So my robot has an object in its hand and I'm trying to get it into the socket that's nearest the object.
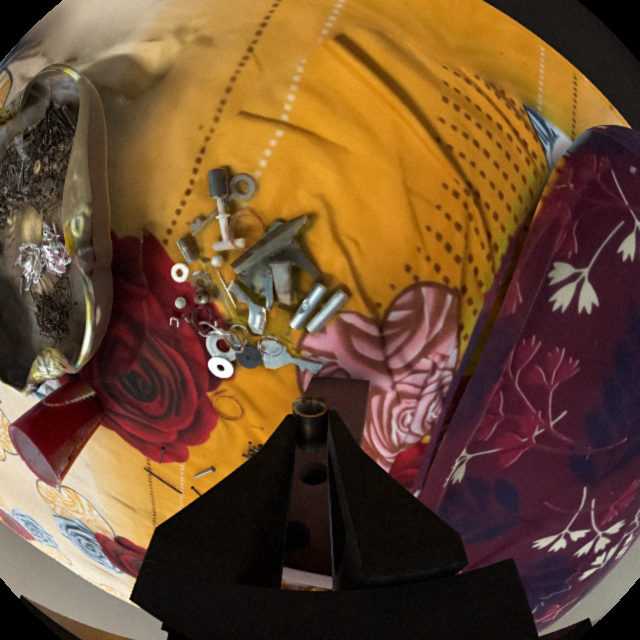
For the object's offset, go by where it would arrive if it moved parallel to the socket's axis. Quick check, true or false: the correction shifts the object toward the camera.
False
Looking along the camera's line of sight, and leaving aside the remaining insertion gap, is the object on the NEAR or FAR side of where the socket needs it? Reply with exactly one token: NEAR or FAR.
NEAR
